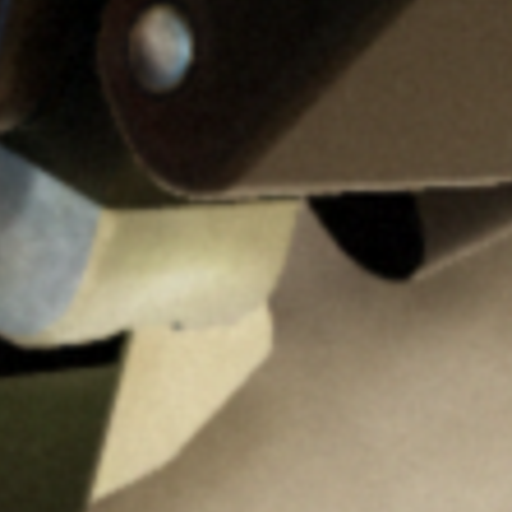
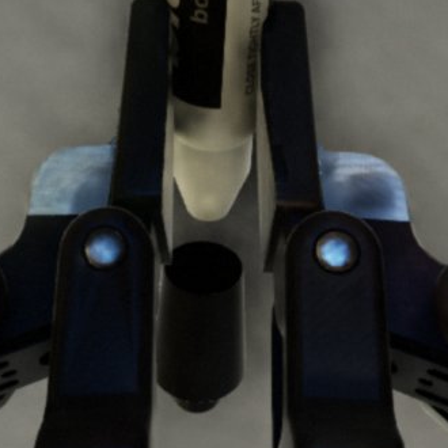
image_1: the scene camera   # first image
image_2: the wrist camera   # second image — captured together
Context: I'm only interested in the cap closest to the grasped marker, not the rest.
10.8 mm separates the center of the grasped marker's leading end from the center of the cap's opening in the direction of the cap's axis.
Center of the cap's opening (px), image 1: [356, 181]
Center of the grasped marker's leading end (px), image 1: [233, 305]
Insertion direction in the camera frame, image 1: [0.79, -0.47, 0.39]
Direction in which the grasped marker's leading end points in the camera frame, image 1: [0.80, -0.37, 0.47]
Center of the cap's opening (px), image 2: [203, 268]
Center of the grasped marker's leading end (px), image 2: [208, 205]
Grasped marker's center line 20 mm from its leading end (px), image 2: [212, 118]
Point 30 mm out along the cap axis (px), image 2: [210, 126]
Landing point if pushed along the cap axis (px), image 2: [205, 253]
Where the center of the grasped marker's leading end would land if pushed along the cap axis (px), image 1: [359, 227]
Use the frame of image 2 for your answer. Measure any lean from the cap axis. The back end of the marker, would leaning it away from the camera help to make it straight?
Yes
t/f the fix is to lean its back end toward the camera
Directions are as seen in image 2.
false
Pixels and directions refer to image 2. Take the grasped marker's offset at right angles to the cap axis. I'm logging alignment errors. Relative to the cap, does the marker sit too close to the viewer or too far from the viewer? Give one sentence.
It sits too far from the viewer.
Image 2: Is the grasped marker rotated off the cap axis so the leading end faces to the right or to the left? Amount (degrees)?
0°
